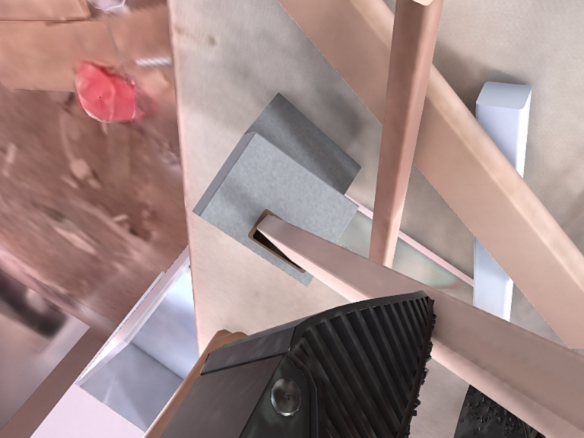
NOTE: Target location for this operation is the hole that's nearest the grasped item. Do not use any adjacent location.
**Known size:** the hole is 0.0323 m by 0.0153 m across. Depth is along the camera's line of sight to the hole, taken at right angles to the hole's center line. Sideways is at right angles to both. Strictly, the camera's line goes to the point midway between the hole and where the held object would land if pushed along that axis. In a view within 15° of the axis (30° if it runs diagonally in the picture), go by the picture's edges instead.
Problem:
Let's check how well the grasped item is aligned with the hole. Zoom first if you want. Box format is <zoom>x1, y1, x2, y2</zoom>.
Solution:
<zoom>220, 160, 390, 330</zoom>
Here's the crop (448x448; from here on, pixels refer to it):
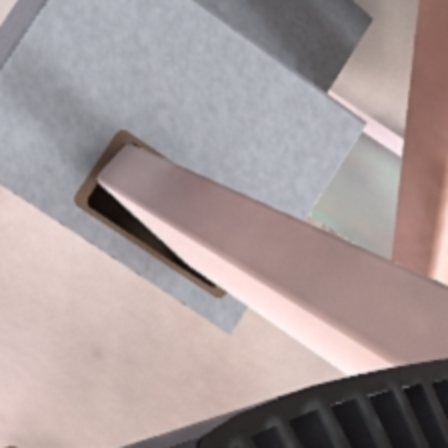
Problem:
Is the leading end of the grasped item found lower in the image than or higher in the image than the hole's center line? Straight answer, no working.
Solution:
Higher
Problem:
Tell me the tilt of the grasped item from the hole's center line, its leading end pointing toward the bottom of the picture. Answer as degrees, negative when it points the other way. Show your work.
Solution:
Leading end at [160, 205]
50 mm back along its center line: [229, 245]
If it were straight, that would be at [234, 237]
The difference has a component of 8.8 px toward the bottom of the picture
At about 6.03 px/mm, that's 8.8 / 6.03 = 1.5 mm
Its back end leans asin(1.5 / 50) = 2° that way, so its leading end points toward the top of the picture
Final answer: -2
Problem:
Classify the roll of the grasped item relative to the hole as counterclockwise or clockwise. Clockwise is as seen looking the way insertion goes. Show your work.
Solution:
Across its leading end, its midline runs from [143, 224] to [177, 186]
Matched to the hole, that would run from [146, 226] to [174, 184]
So it's rolled about 9° clockwise
Final answer: Clockwise
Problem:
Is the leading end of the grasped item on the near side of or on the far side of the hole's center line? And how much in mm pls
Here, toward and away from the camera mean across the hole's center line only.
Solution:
3.3 mm to the near side
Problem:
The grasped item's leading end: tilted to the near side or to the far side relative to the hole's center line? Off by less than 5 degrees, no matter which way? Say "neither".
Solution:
neither
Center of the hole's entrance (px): [171, 215]
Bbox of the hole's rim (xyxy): [84, 138, 256, 290]
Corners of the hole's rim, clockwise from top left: [127, 138], [256, 226], [215, 290], [84, 203]
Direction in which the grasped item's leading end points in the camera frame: [-0.25, -0.10, 0.96]
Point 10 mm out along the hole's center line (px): [184, 221]
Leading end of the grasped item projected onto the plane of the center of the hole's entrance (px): [159, 204]
